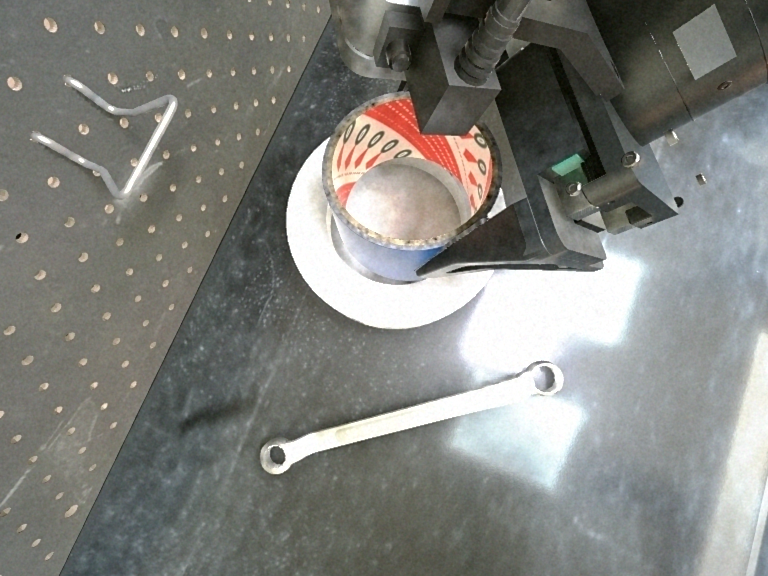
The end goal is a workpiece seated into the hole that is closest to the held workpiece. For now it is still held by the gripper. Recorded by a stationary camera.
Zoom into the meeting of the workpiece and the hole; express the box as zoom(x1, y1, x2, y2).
zoom(290, 50, 600, 360)
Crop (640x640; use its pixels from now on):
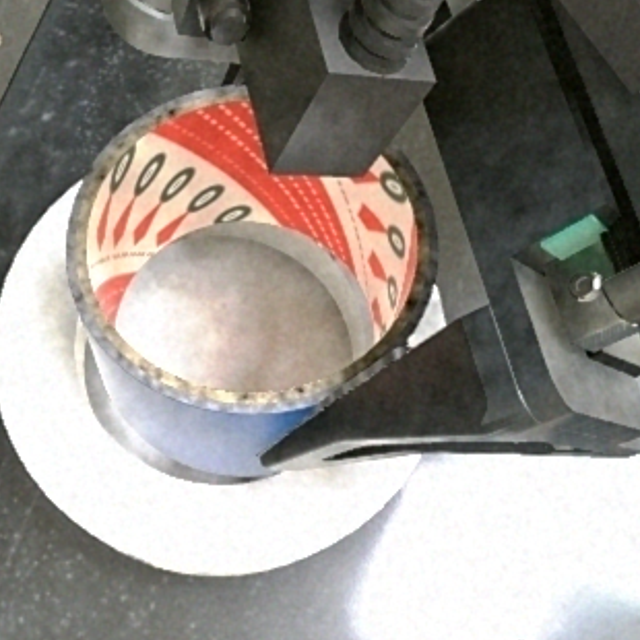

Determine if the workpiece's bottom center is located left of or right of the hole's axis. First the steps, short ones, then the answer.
Bottom at [243, 335], hole at [219, 342]
Gap along the axis ≈ 5.4 mm
Pushed straight in, it lands at [242, 342]
Its miss has a component of 22.6 px right
Scale that way ≈ 3.44 px/mm
Offset = 22.6 / 3.44 = 6.6 mm
So: right

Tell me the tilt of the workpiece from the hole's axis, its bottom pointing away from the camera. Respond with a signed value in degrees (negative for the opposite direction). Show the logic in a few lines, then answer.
Bottom at [243, 335]
30 mm back along its center line: [247, 280]
If it were straight, that would be at [250, 291]
The difference has a component of 11.2 px away from the camera
At about 3.85 px/mm, that's 11.2 / 3.85 = 2.9 mm
Its top leans asin(2.9 / 30) = 6° that way, so its bottom points towards the camera
So: -6
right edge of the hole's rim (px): [364, 358]
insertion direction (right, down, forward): [0.01, 0.16, 0.99]
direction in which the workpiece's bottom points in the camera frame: [0.03, 0.26, 0.97]
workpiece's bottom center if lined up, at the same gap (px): [220, 336]
